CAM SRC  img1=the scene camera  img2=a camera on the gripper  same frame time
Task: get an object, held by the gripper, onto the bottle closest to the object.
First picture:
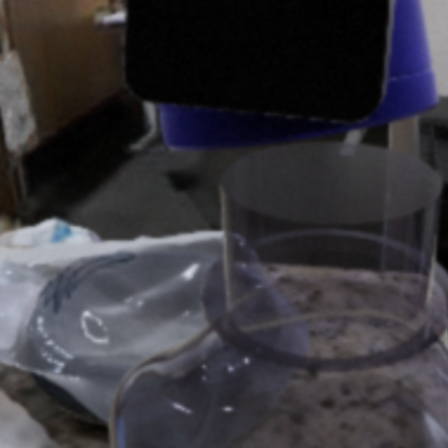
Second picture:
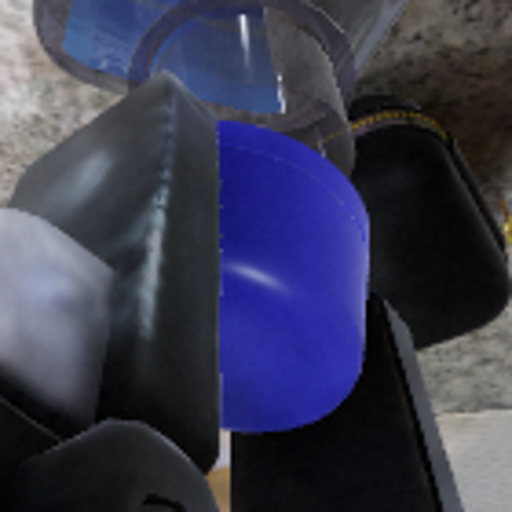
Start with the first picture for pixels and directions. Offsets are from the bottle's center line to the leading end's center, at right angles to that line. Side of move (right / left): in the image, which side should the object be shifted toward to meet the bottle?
Right

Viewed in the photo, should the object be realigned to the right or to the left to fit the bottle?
Right

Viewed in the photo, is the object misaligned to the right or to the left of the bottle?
Left

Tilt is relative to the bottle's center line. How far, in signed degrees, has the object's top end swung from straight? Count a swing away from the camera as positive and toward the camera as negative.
+11°

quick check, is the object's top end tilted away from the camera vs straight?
yes

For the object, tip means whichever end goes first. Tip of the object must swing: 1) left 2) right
1

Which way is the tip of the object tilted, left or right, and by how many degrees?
Right, 9 degrees

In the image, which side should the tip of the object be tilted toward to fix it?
Left
